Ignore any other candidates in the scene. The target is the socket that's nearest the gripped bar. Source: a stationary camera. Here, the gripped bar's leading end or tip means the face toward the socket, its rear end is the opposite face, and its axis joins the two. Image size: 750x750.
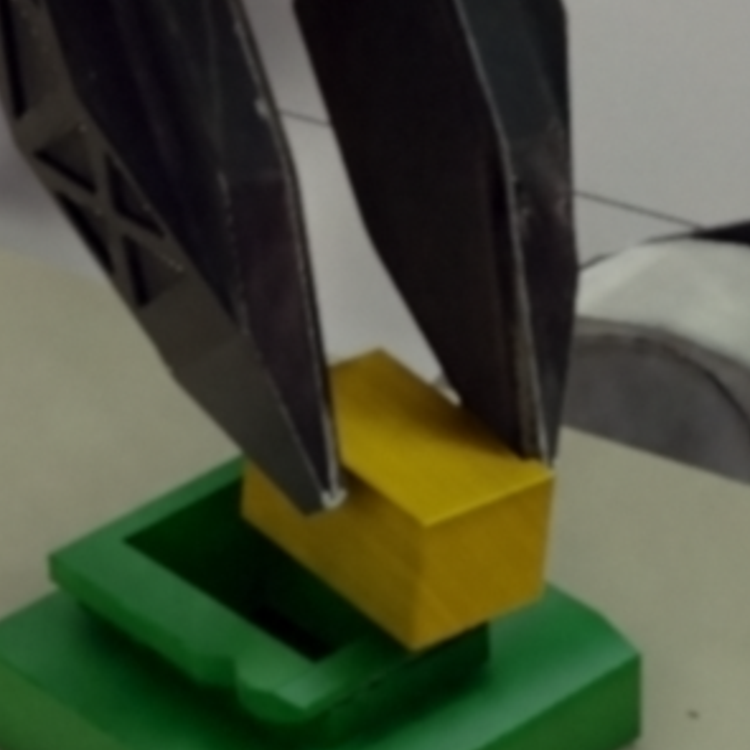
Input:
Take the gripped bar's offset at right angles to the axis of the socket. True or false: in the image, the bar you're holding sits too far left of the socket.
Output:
False
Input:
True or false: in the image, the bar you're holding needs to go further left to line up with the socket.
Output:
True
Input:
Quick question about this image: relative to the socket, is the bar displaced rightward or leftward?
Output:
It's displaced rightward.
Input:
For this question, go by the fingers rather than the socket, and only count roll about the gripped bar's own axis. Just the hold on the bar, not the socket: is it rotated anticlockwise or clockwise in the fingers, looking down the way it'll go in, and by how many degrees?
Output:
Anticlockwise, 9°
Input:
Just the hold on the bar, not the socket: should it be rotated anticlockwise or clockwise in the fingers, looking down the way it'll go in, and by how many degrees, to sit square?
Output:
Clockwise, 9°
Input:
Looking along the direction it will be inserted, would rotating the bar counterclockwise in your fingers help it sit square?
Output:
No
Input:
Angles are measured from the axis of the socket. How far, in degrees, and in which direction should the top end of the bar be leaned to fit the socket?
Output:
6° to the left
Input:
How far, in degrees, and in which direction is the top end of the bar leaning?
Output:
6° to the right
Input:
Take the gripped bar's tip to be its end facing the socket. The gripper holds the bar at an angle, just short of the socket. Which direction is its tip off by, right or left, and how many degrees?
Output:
Left, 6 degrees
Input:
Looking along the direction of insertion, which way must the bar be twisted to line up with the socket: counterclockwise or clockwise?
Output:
counterclockwise
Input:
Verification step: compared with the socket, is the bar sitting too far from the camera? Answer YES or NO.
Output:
NO
